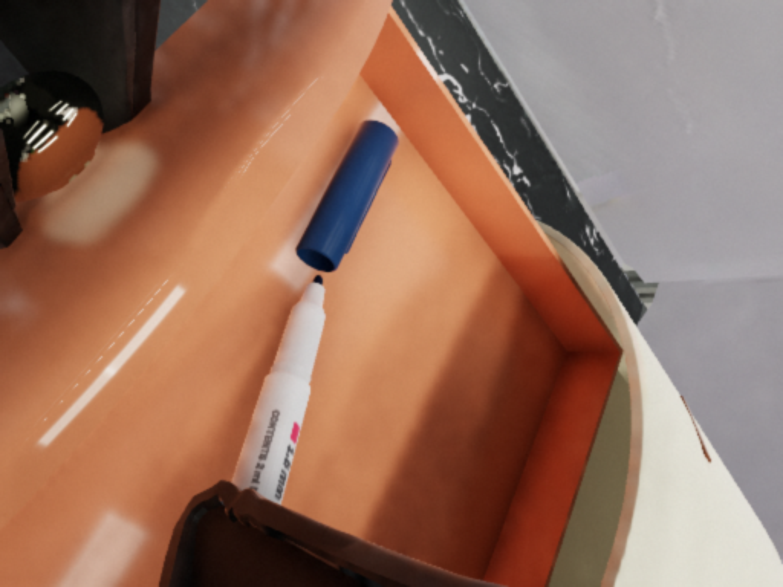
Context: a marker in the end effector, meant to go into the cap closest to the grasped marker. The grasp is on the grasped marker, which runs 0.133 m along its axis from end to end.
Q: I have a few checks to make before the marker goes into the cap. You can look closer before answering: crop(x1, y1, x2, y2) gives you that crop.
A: crop(230, 210, 390, 370)
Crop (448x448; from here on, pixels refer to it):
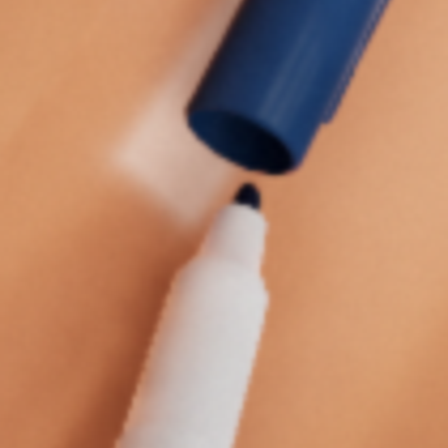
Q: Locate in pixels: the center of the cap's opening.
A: (241, 141)
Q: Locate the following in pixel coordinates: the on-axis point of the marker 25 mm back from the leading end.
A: (185, 411)
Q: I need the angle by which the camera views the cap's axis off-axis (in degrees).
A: 66°
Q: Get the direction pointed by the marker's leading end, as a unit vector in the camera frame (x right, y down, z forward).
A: [0.13, -0.72, 0.68]
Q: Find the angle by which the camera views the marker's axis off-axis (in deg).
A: 47°
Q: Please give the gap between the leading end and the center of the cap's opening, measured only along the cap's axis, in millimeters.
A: 2.6 mm
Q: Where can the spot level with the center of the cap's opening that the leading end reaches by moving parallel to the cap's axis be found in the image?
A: (263, 161)
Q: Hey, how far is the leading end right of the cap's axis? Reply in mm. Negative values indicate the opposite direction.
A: 2.5
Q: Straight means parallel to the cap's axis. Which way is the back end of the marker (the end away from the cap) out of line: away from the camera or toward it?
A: Toward it
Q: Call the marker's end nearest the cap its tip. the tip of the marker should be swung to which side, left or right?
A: right
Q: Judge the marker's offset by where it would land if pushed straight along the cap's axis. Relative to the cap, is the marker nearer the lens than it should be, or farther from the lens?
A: Farther
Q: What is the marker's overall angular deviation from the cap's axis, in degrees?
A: 22°
